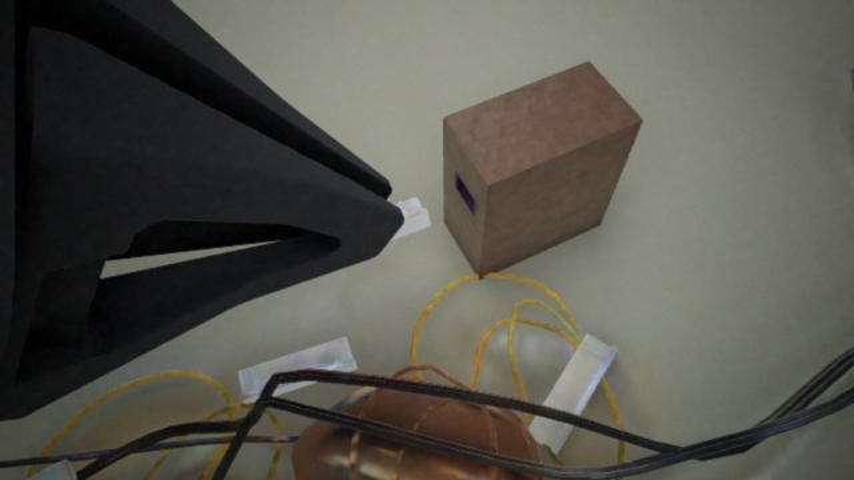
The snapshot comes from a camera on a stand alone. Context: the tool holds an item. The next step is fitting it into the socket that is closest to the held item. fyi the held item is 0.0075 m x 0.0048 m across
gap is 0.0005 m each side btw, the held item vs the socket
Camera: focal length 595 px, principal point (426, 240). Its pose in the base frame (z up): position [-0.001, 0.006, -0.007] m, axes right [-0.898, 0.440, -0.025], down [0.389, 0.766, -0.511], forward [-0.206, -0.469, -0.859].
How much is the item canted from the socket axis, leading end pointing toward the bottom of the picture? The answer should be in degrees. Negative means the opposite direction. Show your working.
Leading end at (424, 209)
10 mm back along its center line: (385, 224)
If it were straight, that would be at (386, 225)
The difference has a component of 1.7 px toward the top of the picture
At about 4.28 px/mm, that's 1.7 / 4.28 = 0.4 mm
Its rear end leans asin(0.4 / 10) = 2° that way, so its leading end points toward the bottom of the picture
Answer: +2
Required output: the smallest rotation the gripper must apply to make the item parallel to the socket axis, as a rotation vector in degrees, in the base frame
[0, -4, 5]
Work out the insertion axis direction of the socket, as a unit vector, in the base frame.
[-1.00, 0.00, 0.00]
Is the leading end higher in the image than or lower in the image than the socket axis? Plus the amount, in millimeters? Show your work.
Leading end at (424, 209), socket at (465, 194)
Gap along the axis ≈ 10.5 mm
Pushed straight in, it lands at (464, 192)
Its miss has a component of 1.3 px toward the top of the picture
Scale that way ≈ 4.17 px/mm
Offset = 1.3 / 4.17 = 0.3 mm
Answer: higher, 0.3 mm
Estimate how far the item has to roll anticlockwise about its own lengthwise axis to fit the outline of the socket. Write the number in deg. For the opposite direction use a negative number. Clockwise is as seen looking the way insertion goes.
-18
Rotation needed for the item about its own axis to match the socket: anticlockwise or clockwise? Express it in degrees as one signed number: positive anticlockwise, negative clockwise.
-18
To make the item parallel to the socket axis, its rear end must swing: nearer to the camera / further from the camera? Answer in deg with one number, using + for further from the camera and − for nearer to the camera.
-6
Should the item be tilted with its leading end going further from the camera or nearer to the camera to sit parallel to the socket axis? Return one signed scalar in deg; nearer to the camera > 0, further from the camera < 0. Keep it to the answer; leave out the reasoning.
-6
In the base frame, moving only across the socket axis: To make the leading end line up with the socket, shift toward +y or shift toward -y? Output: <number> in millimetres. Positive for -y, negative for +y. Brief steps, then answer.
Move toward the bottom of the picture ≈ 0.3 mm, along [0.00, 0.85, -0.52]
Move further from the camera ≈ -0.3 mm, along [0.00, -0.52, -0.85]
y: 0.3 × 0.85 + -0.3 × -0.52 = 0.4 mm
Answer: -0.4
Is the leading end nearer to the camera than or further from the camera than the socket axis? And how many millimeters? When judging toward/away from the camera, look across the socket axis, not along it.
further, 0.3 mm
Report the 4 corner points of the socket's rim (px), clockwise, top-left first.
(457, 173), (474, 200), (473, 214), (456, 188)
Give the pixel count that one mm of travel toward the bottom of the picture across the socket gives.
4.2
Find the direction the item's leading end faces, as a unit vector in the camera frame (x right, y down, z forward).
[0.93, -0.35, 0.10]
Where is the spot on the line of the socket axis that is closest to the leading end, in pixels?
(425, 210)
